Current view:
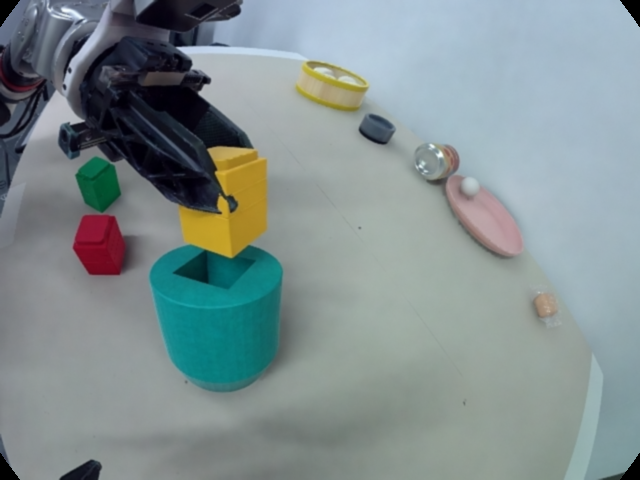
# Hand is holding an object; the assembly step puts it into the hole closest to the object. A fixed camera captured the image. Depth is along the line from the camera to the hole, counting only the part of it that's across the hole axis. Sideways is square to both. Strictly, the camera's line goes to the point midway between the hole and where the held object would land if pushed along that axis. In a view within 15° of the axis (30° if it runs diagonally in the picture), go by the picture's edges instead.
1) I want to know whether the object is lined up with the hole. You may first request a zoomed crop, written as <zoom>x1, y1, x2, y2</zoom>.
<zoom>120, 130, 330, 340</zoom>
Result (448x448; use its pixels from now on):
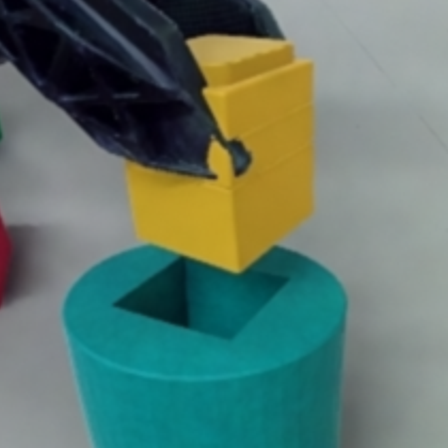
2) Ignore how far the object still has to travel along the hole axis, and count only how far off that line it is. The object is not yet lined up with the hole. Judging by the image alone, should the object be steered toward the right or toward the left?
Toward the left
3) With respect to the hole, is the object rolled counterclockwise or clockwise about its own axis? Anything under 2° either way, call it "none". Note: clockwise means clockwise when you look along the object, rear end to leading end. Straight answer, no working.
Clockwise
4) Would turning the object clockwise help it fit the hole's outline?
No.
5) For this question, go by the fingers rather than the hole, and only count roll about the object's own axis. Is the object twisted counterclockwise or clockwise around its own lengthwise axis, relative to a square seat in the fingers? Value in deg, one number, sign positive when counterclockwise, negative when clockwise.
-9
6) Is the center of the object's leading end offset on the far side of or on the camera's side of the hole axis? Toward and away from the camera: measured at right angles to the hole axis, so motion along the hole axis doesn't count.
Far side
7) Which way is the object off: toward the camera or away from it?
Away from the camera, 4 mm.
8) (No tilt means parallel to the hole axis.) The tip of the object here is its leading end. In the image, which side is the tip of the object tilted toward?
Right
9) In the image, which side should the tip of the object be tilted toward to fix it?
Left
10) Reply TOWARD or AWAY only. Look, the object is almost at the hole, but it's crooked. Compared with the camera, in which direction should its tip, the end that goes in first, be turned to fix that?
TOWARD
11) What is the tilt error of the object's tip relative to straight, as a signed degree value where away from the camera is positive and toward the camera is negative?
+7°
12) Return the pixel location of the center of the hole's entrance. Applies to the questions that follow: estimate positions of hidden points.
(203, 291)
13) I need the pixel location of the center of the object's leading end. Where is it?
(226, 224)
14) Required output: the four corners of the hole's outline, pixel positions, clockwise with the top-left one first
(110, 305), (184, 254), (291, 278), (230, 340)
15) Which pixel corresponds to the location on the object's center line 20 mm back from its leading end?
(219, 146)
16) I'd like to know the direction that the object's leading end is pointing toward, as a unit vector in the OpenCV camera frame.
[-0.08, 0.87, 0.49]
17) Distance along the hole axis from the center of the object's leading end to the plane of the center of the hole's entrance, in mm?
16 mm
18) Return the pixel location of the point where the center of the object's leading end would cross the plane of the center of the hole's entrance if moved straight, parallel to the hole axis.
(227, 283)
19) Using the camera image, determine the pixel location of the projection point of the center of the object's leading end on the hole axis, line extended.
(201, 231)
